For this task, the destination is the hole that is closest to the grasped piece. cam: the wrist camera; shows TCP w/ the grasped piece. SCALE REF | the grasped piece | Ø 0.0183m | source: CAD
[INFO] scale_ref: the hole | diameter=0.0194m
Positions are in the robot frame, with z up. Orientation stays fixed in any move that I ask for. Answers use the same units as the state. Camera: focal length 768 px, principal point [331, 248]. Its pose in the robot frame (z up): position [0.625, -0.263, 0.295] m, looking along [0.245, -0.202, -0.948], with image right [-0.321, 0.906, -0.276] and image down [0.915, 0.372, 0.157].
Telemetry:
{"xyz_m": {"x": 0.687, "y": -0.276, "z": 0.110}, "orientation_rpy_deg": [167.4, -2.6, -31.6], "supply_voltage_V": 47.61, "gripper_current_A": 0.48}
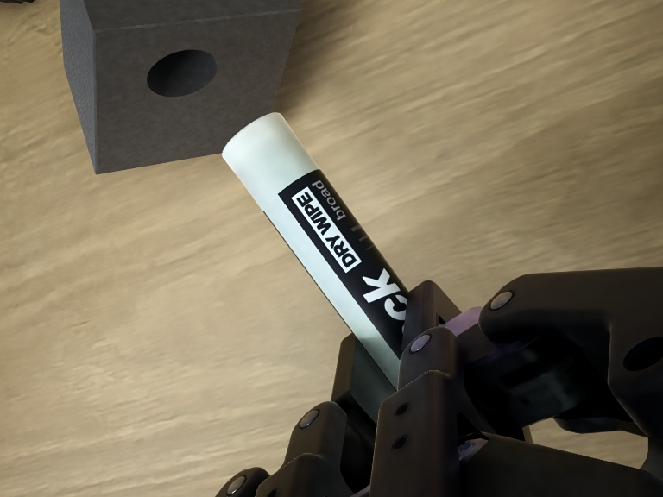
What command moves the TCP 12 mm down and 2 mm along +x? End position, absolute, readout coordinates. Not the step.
{"x": 0.689, "y": -0.276, "z": 0.098}
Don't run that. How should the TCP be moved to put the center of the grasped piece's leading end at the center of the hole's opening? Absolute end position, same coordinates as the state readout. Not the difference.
{"x": 0.680, "y": -0.303, "z": 0.101}
